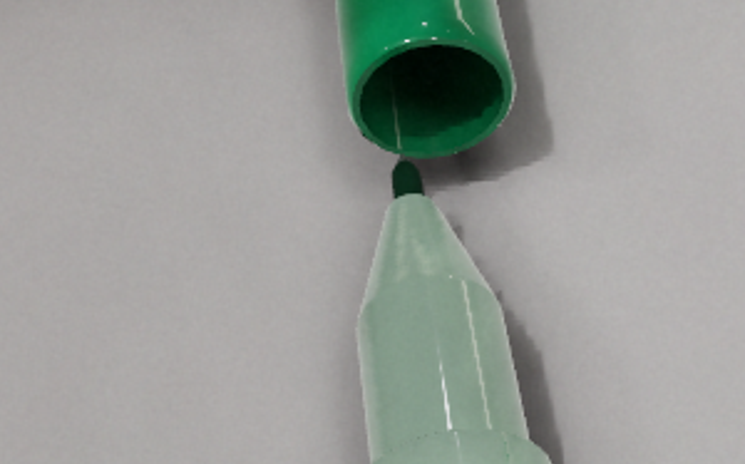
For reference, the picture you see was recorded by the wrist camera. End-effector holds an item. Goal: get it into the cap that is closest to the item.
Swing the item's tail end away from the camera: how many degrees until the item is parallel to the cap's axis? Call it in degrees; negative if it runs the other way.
1.3

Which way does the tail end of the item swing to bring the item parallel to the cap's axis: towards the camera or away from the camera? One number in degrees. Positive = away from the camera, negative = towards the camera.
1.3

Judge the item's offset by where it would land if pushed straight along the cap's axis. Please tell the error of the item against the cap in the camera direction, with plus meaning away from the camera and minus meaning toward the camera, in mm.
+2 mm

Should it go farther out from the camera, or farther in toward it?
Farther in toward the camera, 2 mm.

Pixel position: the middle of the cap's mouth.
(431, 100)

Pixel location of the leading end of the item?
(401, 152)

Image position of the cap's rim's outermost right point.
(503, 88)

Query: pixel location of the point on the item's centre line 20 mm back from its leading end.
(443, 410)

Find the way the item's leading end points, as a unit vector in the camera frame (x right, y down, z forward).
[-0.13, -0.79, 0.60]

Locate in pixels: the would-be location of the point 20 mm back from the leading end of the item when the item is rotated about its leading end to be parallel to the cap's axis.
(442, 415)

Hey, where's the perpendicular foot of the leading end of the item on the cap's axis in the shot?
(436, 128)

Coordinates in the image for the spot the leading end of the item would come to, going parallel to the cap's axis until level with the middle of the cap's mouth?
(397, 124)
